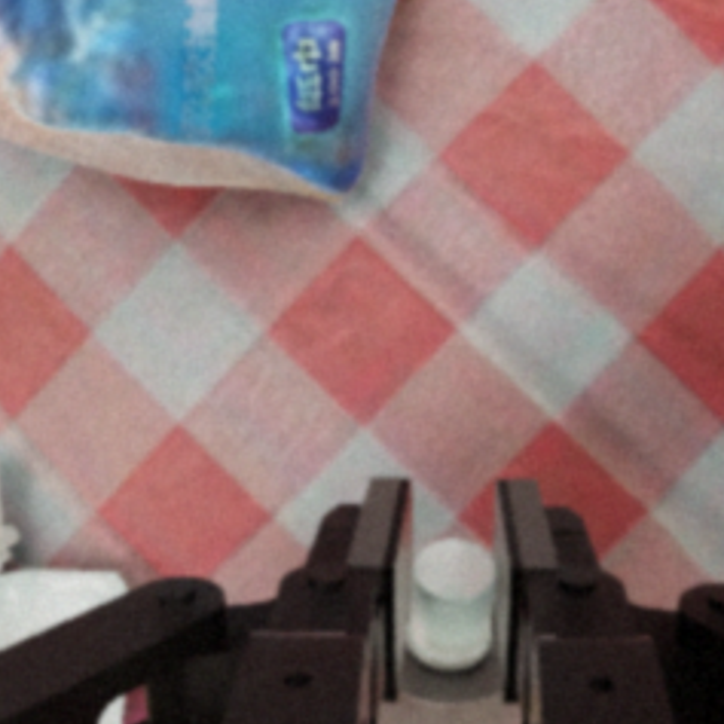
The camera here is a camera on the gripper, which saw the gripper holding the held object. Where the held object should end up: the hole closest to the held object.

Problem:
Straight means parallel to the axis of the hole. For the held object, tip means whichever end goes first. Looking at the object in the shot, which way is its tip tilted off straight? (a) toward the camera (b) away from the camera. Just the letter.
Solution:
b

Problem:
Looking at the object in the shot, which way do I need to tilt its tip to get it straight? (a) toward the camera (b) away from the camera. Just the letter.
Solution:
a

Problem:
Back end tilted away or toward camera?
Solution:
toward
